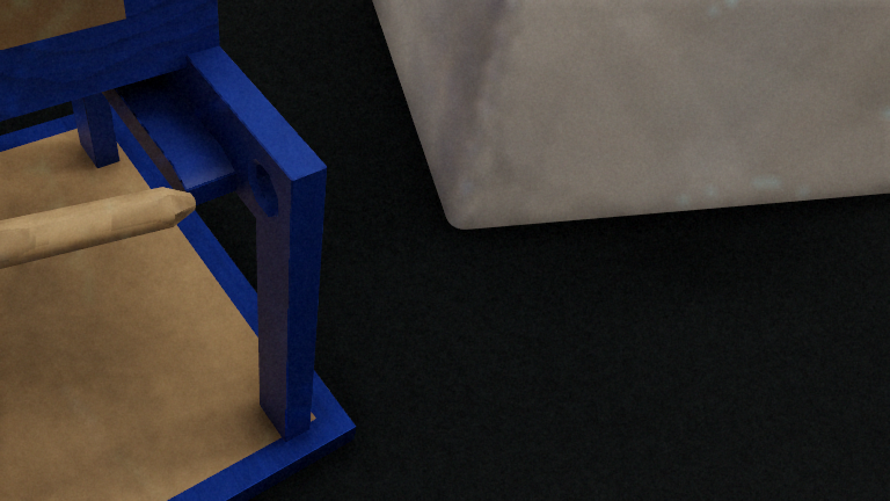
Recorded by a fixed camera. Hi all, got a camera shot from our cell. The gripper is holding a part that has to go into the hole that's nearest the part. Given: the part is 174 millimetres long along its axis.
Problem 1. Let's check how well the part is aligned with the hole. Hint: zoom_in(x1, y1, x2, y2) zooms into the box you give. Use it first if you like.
zoom_in(30, 40, 360, 370)
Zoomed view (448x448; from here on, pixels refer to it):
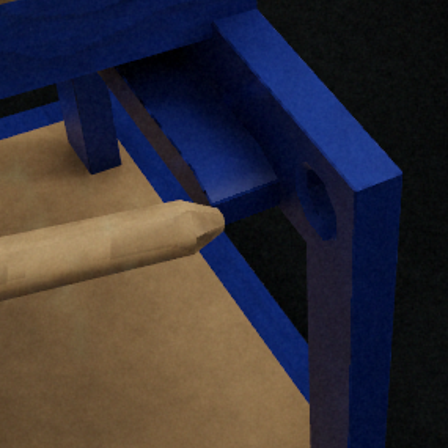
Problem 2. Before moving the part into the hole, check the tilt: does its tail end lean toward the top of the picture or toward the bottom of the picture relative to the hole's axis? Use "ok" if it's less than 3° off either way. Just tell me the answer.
Up
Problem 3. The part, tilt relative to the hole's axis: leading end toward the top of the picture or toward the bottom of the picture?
Down
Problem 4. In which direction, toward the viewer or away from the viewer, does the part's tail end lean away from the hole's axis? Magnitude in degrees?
Toward, 10°
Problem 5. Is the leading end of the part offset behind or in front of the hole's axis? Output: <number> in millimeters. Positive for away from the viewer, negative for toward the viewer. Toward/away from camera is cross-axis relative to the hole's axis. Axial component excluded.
7
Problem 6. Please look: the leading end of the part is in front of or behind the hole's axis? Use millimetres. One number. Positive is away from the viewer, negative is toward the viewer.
7
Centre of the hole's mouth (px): [315, 201]
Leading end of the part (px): [220, 219]
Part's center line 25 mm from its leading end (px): [48, 258]
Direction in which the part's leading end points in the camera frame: [0.73, -0.24, 0.64]
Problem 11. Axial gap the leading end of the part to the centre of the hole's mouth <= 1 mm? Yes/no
No
